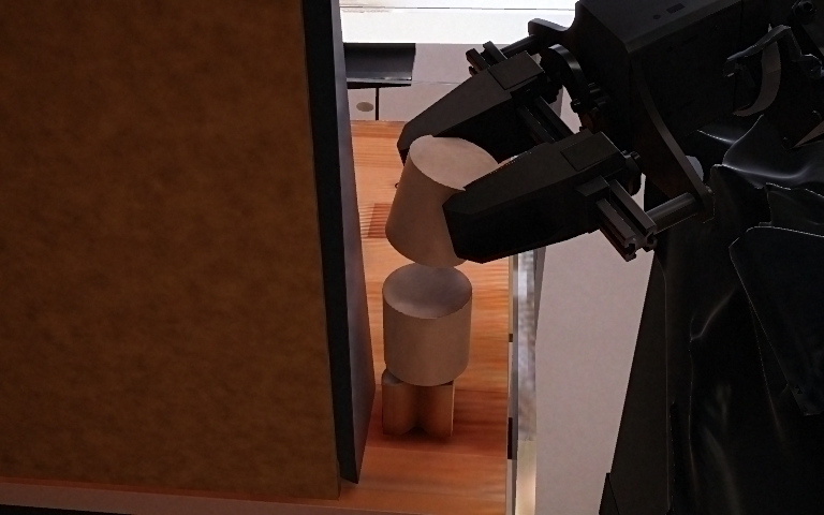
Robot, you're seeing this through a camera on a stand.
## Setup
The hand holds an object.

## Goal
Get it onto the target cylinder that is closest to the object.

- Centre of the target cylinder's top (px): (427, 288)
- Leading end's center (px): (428, 238)
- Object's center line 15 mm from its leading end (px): (441, 201)
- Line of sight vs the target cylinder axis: 51.1 deg
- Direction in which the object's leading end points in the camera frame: [-0.26, 0.75, 0.61]
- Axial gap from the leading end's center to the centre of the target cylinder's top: 16.0 mm
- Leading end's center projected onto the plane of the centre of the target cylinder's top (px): (427, 277)
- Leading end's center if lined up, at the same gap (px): (428, 248)
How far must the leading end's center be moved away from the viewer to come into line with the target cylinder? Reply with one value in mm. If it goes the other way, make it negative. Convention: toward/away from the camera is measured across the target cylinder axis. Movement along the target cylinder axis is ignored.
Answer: -5.6
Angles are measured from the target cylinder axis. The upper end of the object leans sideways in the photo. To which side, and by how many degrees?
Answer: Right, 15.0°
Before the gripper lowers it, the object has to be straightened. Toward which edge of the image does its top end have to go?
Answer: Left
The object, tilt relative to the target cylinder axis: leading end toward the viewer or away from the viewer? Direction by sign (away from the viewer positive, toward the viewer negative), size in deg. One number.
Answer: 1.6
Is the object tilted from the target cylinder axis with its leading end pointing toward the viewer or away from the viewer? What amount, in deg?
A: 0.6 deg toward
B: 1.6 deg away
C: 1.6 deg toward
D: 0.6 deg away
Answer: B
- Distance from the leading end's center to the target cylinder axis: 5.6 mm
